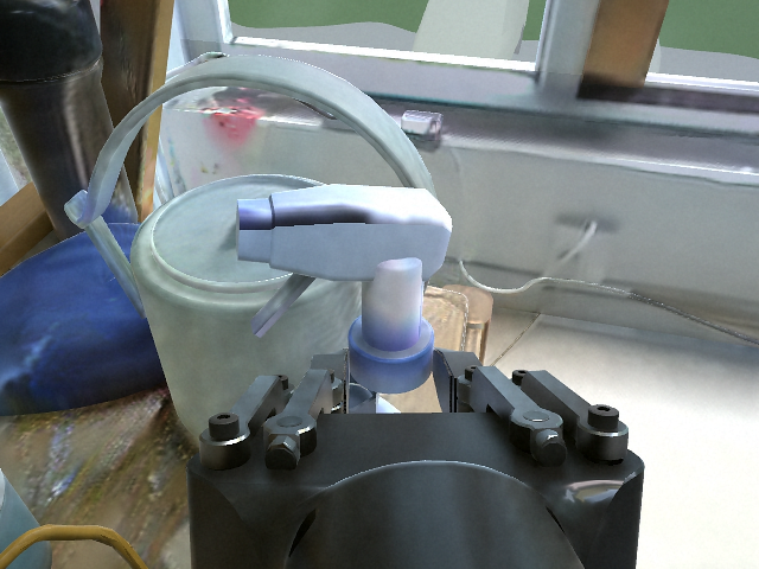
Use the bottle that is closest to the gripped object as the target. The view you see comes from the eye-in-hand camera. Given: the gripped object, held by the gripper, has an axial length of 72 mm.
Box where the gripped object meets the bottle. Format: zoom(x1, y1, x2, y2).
zoom(180, 130, 550, 500)
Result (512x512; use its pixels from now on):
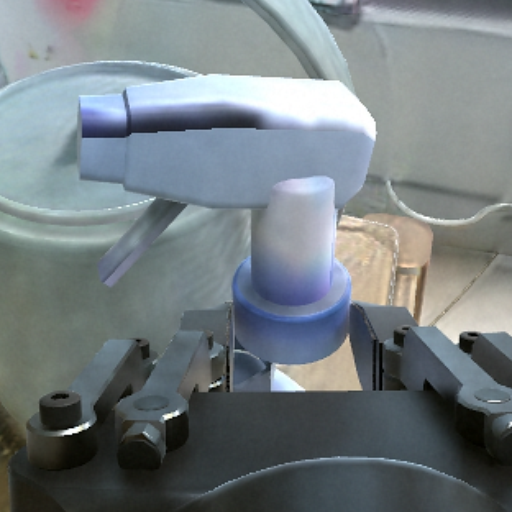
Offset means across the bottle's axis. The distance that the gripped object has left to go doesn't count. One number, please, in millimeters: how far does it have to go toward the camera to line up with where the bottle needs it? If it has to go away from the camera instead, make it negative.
+1.6 mm
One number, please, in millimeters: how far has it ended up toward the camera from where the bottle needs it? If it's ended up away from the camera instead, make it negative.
-1.6 mm
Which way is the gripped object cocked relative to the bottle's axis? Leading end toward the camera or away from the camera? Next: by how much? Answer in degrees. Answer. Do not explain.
5° toward
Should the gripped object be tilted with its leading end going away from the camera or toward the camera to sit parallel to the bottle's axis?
Away
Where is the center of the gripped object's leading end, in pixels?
(290, 323)
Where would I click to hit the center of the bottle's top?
(229, 351)
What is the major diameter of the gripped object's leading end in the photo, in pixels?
115
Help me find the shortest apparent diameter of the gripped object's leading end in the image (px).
78
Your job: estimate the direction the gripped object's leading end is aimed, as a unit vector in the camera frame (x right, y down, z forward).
[-0.01, 0.82, 0.57]
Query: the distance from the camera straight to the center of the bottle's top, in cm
23.8 cm
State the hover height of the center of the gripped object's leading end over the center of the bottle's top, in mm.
10.0
